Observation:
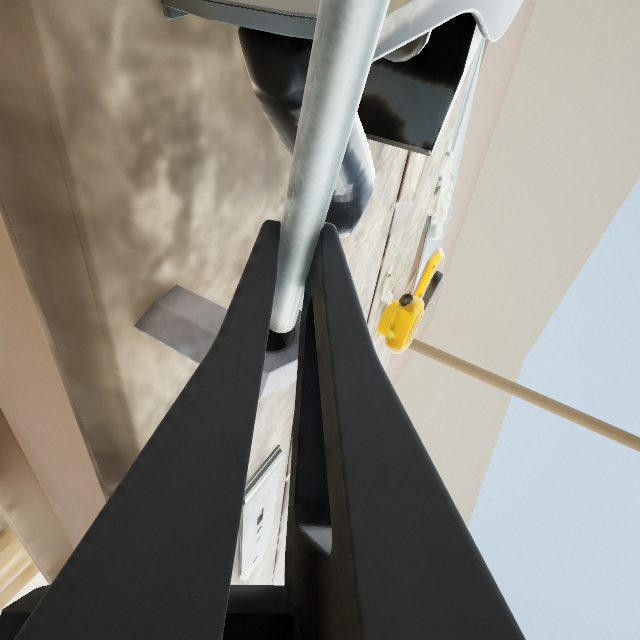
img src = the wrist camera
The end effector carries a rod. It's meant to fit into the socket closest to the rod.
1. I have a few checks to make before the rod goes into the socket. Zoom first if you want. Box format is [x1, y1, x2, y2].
[210, 230, 350, 370]
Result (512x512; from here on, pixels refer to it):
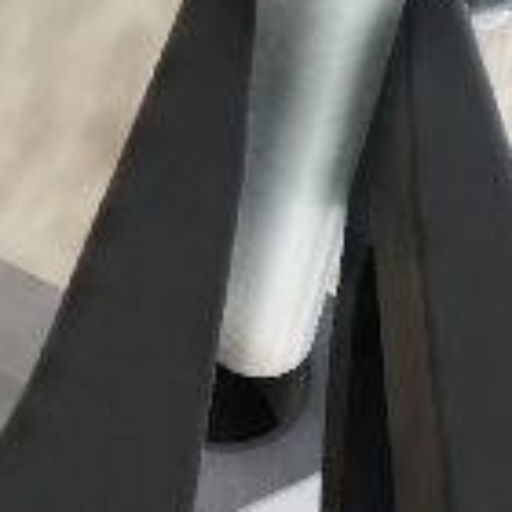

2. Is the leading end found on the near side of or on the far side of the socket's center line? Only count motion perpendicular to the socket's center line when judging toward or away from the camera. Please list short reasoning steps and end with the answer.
Leading end at (256, 334), socket at (221, 368)
Gap along the axis ≈ 3.5 mm
Pushed straight in, it lands at (249, 355)
Its miss has a component of 20.7 px to the far side
Scale that way ≈ 11.41 px/mm
Offset = 20.7 / 11.41 = 1.8 mm
So: far side

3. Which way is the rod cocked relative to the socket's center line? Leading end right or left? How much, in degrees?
right, 2°

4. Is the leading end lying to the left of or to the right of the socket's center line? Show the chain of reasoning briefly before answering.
Leading end at (256, 334), socket at (221, 368)
Gap along the axis ≈ 3.5 mm
Pushed straight in, it lands at (249, 355)
Its miss has a component of 23.4 px right
Scale that way ≈ 12.95 px/mm
Offset = 23.4 / 12.95 = 1.8 mm
So: right

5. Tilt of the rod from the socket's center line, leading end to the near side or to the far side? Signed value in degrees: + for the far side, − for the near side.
-3

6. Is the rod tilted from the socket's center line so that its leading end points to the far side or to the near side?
near side
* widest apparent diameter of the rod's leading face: 111 px
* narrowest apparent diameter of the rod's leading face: 92 px
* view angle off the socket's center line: 27°
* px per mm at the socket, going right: 13.0
